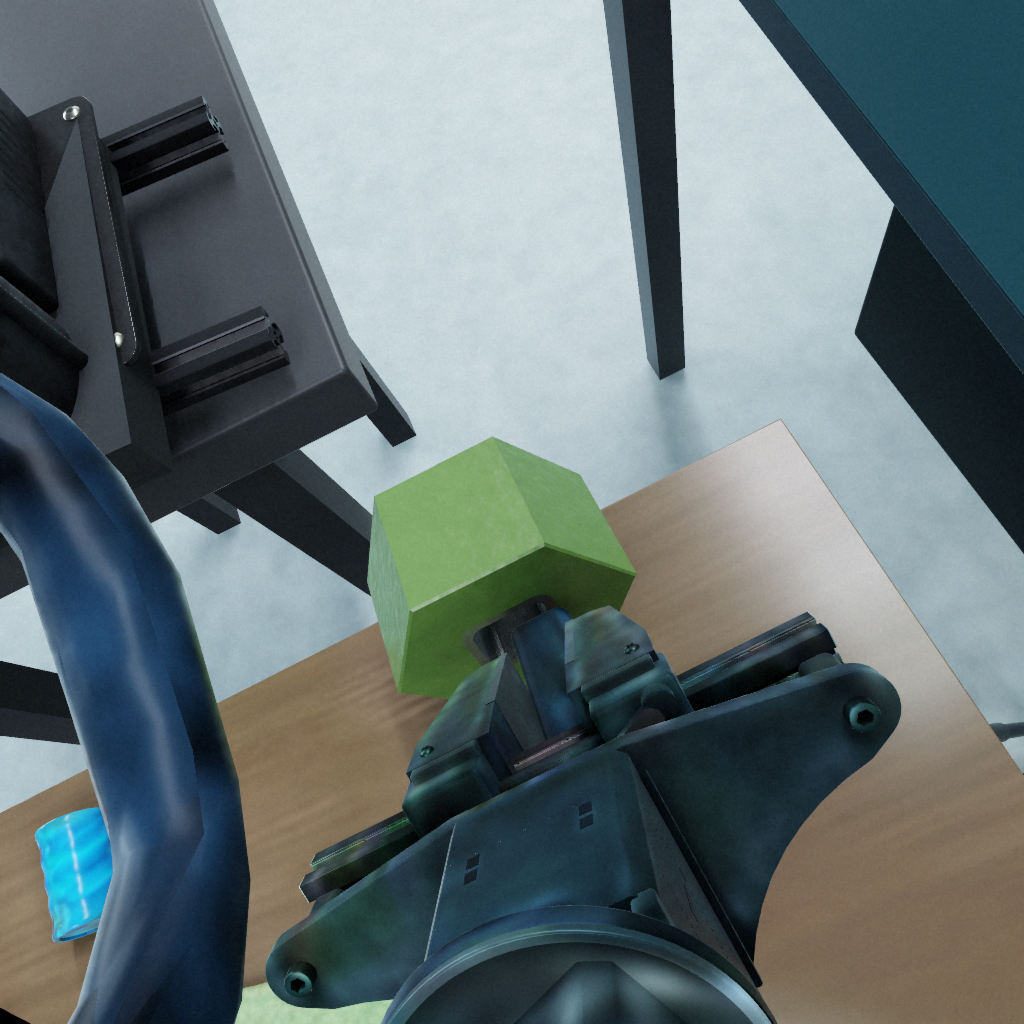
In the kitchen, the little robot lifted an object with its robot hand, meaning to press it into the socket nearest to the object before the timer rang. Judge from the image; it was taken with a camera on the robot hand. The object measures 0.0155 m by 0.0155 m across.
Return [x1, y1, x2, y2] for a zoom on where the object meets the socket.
[380, 500, 640, 760]
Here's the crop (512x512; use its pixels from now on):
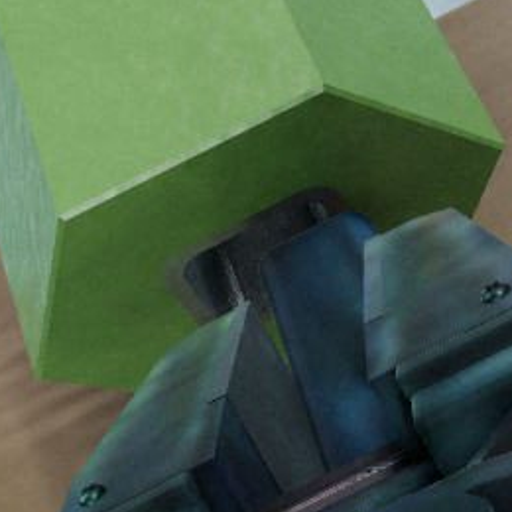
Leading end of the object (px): [324, 253]
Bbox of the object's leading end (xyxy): [249, 196, 396, 307]
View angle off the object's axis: 53°
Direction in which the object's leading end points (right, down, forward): [-0.26, -0.65, 0.71]
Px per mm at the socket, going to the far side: 4.1
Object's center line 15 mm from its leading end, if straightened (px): [369, 353]
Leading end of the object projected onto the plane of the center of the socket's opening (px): [315, 233]
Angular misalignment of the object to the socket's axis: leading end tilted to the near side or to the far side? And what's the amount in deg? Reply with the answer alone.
6° to the far side
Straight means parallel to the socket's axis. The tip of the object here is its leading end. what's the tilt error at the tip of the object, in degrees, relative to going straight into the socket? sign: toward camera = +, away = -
-6°
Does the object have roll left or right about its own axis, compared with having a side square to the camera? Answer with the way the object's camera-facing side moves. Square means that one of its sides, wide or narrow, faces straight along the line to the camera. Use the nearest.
Left
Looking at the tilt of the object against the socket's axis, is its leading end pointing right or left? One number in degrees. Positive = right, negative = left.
3
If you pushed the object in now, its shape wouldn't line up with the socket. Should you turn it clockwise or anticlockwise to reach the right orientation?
Turn it clockwise.
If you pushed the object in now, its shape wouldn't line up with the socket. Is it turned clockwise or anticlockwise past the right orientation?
It's turned anticlockwise past it.
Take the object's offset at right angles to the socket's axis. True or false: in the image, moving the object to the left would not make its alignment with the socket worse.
True
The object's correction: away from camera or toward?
Away from the camera.
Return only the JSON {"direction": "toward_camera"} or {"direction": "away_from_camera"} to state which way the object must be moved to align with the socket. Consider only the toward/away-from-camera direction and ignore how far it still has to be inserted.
{"direction": "away_from_camera"}
